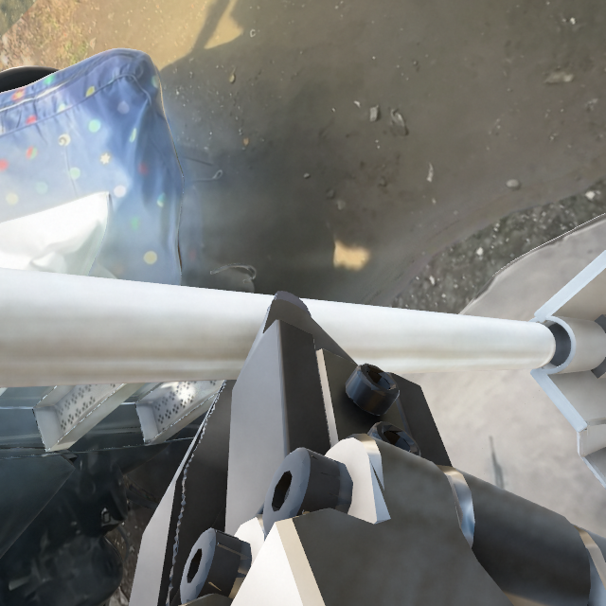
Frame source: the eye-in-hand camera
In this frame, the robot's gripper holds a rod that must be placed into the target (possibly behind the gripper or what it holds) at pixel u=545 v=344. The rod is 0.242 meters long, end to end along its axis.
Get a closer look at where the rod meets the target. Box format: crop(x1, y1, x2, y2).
crop(440, 280, 590, 430)
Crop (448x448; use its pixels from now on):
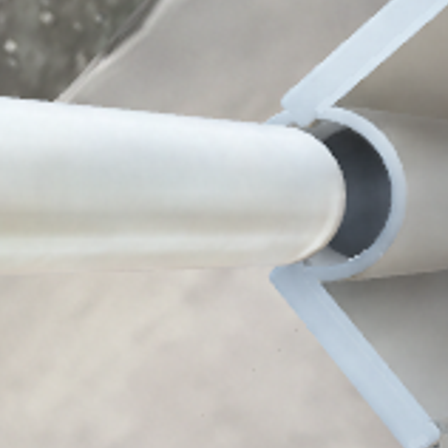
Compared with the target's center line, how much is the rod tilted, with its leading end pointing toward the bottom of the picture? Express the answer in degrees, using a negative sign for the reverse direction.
1.0
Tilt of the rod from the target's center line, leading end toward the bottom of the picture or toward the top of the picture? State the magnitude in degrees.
1.0 degrees down
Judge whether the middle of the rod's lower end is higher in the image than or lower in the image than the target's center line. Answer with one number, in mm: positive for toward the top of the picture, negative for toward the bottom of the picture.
0
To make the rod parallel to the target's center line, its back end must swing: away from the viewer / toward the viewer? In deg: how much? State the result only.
0.7 degrees away
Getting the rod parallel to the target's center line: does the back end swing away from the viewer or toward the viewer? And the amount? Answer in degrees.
0.7 degrees away
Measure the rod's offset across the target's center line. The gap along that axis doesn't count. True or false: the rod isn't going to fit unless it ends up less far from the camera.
True
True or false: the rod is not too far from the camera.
False
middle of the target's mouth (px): (316, 192)
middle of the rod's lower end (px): (276, 195)
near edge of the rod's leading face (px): (347, 195)
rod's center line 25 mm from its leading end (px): (170, 191)
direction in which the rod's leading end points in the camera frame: [0.65, 0.06, 0.75]
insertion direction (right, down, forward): [0.66, 0.04, 0.75]
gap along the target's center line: 5 mm
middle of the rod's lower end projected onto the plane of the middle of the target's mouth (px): (295, 195)
